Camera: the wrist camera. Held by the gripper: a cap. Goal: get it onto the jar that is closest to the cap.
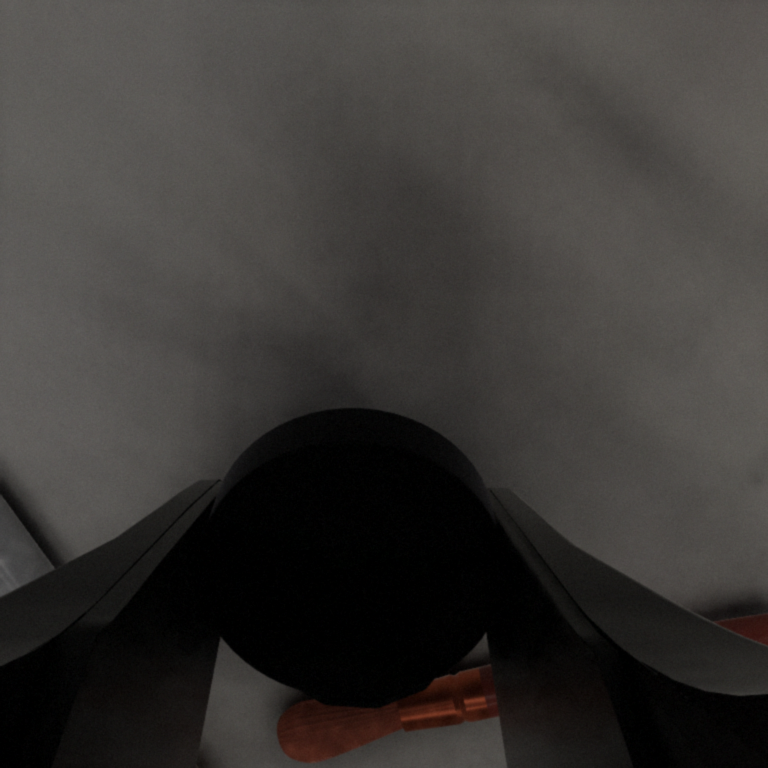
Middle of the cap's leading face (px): (353,534)
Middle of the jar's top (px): (359,622)
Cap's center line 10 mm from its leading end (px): (352,570)
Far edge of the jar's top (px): (356,709)
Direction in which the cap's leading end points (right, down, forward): [-0.01, -0.39, 0.92]
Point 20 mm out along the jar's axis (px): (357,687)
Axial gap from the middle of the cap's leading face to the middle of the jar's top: 16.6 mm
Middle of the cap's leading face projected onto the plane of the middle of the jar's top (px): (355,493)
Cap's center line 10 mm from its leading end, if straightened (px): (352,564)
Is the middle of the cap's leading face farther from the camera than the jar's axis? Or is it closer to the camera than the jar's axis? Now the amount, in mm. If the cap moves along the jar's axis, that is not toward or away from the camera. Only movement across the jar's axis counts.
Closer, 27.8 mm
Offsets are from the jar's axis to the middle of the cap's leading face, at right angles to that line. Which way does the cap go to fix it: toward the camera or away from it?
Away from the camera, 27.8 mm.
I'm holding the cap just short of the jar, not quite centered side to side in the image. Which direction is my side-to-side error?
Leftward.
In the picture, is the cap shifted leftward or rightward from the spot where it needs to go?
It's shifted leftward.
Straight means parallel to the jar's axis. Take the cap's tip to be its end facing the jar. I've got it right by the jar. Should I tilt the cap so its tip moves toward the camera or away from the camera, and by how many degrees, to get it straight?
Tip away from the camera, 6°
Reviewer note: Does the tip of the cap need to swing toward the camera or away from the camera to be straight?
The tip needs to swing 6° away from the camera.
